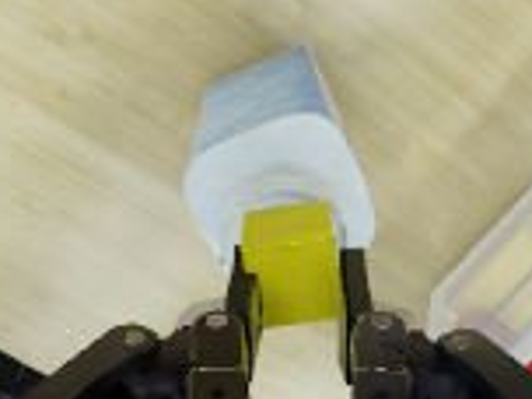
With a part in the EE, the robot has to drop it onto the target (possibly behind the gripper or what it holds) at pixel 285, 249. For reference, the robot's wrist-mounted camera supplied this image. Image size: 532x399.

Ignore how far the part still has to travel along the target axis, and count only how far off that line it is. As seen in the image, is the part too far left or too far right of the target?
Too far right

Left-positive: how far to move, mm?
2 mm

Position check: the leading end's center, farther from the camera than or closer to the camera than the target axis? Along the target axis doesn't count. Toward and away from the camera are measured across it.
closer

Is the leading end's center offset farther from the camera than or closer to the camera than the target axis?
closer

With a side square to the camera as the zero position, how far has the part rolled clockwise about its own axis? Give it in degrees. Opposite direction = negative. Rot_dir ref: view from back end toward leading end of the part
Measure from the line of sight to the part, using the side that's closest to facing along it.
-4
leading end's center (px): [290, 243]
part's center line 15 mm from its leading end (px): [292, 267]
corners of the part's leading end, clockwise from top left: [242, 211], [327, 199], [336, 273], [256, 284]
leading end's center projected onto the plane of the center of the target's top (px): [290, 238]
